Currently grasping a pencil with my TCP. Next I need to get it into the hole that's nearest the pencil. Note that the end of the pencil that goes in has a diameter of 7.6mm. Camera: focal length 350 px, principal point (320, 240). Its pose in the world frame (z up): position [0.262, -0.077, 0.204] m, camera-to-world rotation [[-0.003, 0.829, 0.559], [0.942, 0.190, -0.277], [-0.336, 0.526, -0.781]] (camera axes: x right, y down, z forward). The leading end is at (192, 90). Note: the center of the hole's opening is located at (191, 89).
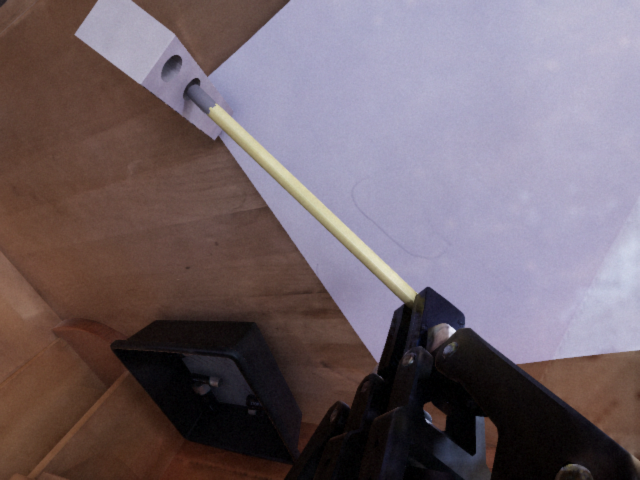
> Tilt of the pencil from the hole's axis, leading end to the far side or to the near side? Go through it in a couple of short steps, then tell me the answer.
If it were straight, the pencil would be seen about 65° from end-on
It's seen about 56° from end-on
Its rear end leans 65 - 56 = 9° to the near side, so its leading end points to the far side
=> Far side

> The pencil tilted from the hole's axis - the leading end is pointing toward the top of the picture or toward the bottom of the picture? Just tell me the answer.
Up

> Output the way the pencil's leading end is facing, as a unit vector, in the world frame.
[-0.52, -0.83, -0.18]

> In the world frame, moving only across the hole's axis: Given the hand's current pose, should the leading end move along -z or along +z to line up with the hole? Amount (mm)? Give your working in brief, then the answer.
Move toward the bottom of the picture ≈ -0.2 mm, along [0.72, -0.45, 0.53]
Move to the far side ≈ 0.5 mm, along [0.45, -0.28, -0.85]
z: -0.2 × 0.53 + 0.5 × -0.85 = -0.5 mm
=> -z, 0.5 mm

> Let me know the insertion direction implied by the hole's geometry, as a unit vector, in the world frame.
[-0.53, -0.85, 0.00]

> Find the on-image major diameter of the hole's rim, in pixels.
26 px

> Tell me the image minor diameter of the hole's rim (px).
12 px

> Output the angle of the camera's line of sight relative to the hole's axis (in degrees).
65°

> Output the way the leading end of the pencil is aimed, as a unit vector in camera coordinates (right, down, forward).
[-0.72, -0.69, 0.08]

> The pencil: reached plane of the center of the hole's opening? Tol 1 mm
Yes

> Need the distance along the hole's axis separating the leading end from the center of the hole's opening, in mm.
0.6 mm

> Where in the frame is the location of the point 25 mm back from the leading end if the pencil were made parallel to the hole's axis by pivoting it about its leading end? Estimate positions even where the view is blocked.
(235, 123)

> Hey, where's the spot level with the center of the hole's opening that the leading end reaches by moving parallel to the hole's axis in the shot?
(191, 89)

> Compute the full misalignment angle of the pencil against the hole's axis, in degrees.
11°
